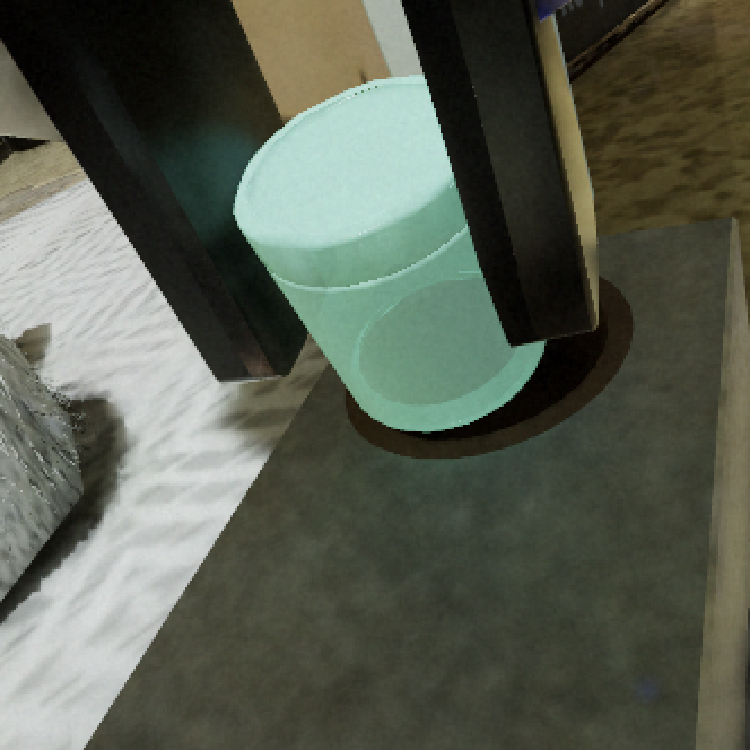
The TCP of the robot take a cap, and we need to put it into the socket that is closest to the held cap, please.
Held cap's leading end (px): (444, 346)
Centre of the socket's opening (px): (481, 349)
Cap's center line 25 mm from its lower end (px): (354, 157)
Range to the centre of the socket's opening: 8.0 cm
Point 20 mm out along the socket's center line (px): (418, 190)
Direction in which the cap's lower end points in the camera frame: [0.33, 0.60, 0.73]
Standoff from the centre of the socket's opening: 2.9 mm
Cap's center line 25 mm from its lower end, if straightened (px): (352, 131)
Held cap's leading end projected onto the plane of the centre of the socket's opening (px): (453, 367)
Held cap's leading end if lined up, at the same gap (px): (473, 328)
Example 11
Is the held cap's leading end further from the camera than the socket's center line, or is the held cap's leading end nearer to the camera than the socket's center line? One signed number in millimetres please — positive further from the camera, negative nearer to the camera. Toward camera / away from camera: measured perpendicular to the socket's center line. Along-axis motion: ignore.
-1.2
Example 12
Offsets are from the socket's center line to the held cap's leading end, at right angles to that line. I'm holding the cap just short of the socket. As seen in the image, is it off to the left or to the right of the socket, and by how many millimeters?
To the left, 3.6 mm
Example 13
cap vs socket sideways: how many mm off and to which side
3.6 mm, left
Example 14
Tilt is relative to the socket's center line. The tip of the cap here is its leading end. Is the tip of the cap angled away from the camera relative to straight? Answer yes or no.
yes
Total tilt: 12 degrees
